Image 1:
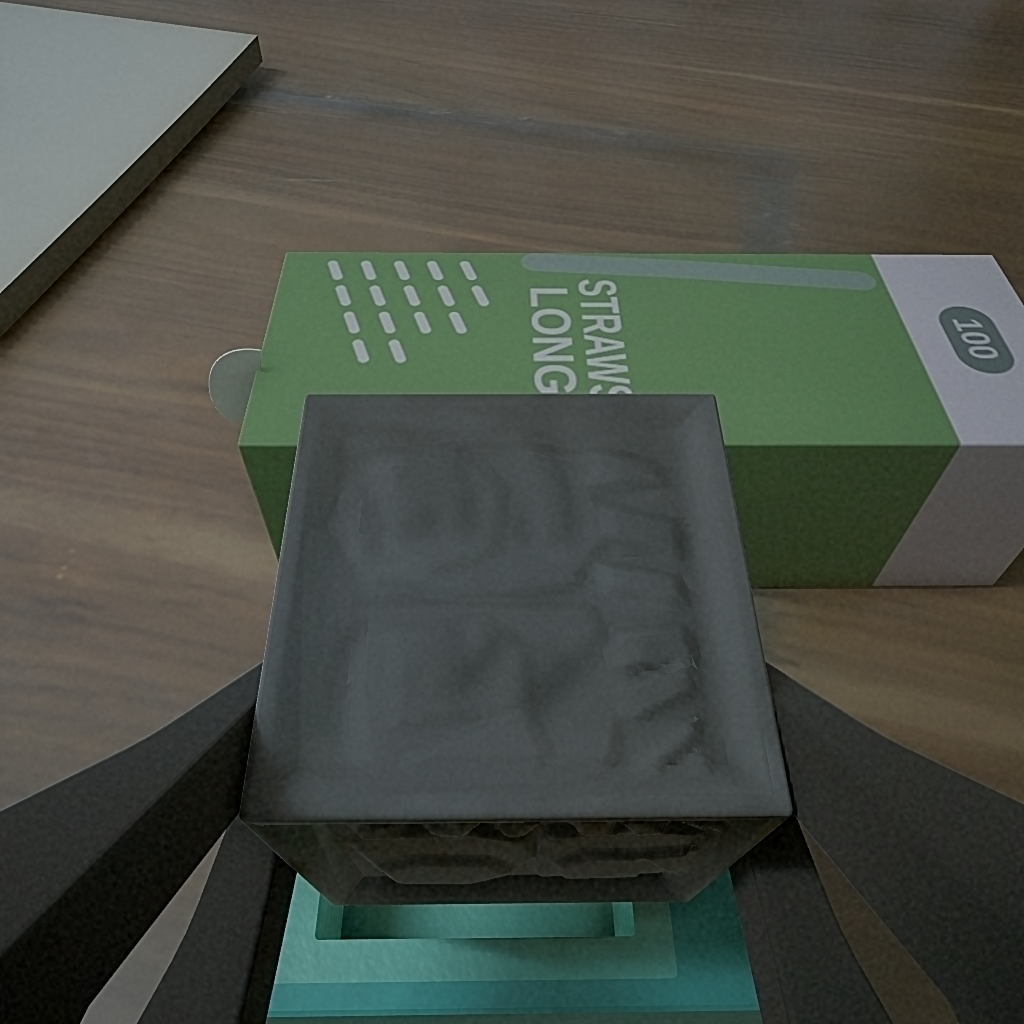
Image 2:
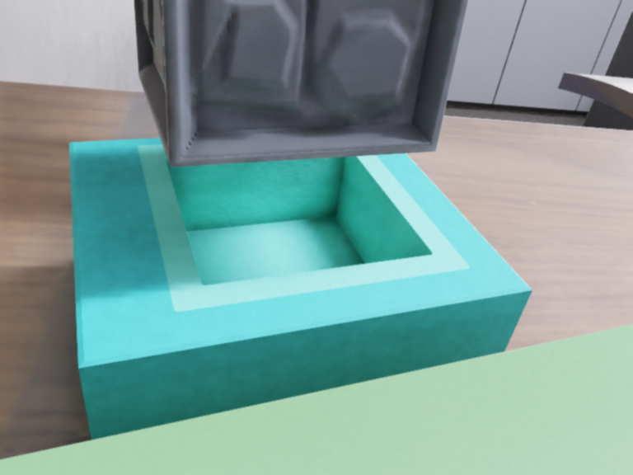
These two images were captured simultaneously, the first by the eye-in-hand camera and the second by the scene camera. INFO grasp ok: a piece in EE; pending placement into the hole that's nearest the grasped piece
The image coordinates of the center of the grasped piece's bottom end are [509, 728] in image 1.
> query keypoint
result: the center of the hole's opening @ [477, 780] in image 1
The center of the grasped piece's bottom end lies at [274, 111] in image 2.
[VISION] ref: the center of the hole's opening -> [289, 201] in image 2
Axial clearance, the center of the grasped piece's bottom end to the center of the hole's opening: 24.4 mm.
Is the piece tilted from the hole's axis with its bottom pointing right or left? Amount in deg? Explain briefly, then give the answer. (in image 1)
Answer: Bottom at [509, 728]
50 mm back along its center line: [513, 587]
If it were straight, that would be at [515, 551]
The difference has a component of 2.8 px left
At about 8.46 px/mm, that's 2.8 / 8.46 = 0.3 mm
Its upper end leans asin(0.3 / 50) = 0° that way
Answer: 0°
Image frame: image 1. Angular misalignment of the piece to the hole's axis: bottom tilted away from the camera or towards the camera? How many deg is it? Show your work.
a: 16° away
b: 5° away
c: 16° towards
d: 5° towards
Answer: If it were straight, the piece would be seen about 24° from end-on
It's seen about 19° from end-on
Its upper end leans 24 - 19 = 5° towards the camera, so its bottom points away from the camera
Answer: b
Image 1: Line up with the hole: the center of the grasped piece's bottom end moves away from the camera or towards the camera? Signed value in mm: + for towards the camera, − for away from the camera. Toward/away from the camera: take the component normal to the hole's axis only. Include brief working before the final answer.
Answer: Image 1: bottom at [509, 728], hole at [477, 780]
Image 2: bottom at [274, 111], hole at [289, 201]
Let g be the gap along the axis, d the offset away from image 1's camera, and s the offset to the right in image 1
s ≈ 5.8 mm
In image 1 it looks 8.0 mm out along the axis: 0.36 g + 0.93 d - 0.05 s = 8.0
In image 2 it looks 19.6 mm out along the axis: 0.84 g - 0.51 d - 0.2 s = 19.6
Solving: g = 24.4 mm, d = -0.5 mm
Answer: -0.5
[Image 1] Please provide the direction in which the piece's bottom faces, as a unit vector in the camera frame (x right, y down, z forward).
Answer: [-0.01, 0.54, 0.84]
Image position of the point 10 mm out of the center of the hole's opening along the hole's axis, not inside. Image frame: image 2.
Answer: [293, 166]
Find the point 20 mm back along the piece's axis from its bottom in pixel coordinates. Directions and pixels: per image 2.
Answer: [279, 18]
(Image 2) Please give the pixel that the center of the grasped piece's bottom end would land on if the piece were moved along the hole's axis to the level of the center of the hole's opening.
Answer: [266, 202]
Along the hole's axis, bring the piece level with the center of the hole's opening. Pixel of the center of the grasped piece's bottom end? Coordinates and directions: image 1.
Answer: [507, 782]
